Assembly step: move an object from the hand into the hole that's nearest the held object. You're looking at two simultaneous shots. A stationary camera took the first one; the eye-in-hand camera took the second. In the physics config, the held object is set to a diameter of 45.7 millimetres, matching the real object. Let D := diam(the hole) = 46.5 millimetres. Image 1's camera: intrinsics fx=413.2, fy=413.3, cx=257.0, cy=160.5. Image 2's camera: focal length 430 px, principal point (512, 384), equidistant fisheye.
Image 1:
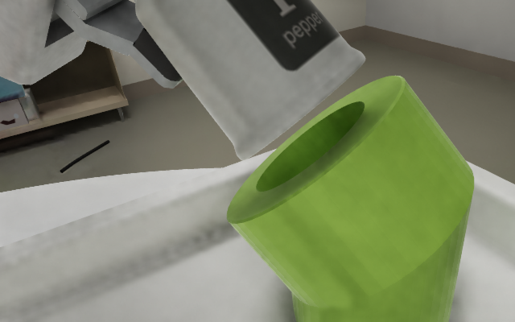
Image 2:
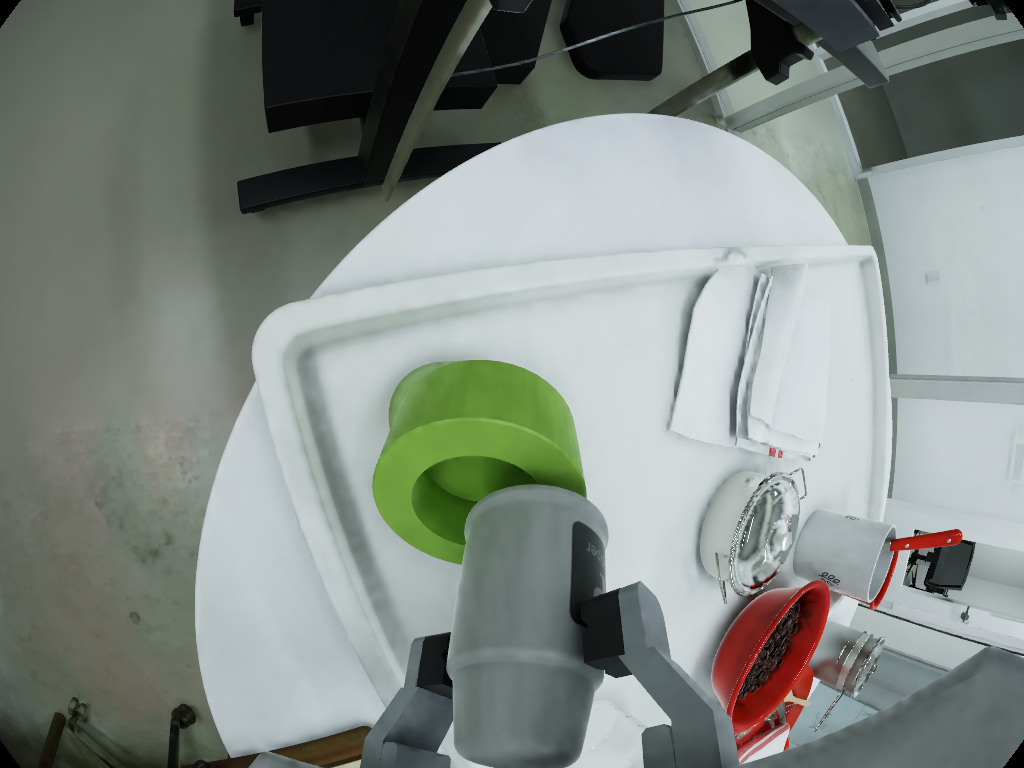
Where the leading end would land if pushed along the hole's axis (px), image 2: (535, 505)
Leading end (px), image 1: (302, 111)
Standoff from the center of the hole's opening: 13.1 mm
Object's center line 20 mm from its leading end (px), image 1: (258, 57)
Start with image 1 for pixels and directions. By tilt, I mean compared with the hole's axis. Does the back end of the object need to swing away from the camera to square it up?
No
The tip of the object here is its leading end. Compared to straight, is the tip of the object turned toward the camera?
Yes
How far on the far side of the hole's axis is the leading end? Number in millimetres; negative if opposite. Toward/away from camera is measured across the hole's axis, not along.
-18.9
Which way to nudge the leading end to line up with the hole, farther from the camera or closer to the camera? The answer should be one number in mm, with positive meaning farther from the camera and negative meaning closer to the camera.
18.9
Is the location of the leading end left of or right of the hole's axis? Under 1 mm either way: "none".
Right
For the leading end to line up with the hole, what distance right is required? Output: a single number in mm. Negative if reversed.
-5.4
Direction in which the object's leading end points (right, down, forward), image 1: [0.64, 0.76, 0.08]
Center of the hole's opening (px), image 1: (307, 145)
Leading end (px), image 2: (536, 534)
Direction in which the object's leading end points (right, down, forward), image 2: [0.10, -0.49, 0.87]
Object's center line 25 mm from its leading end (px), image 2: (531, 600)
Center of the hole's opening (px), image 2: (478, 506)
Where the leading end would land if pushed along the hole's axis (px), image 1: (329, 145)
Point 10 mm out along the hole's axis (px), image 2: (475, 528)
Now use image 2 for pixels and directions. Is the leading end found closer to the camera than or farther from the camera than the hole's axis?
Closer
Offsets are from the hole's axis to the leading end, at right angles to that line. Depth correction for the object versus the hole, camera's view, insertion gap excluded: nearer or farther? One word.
farther
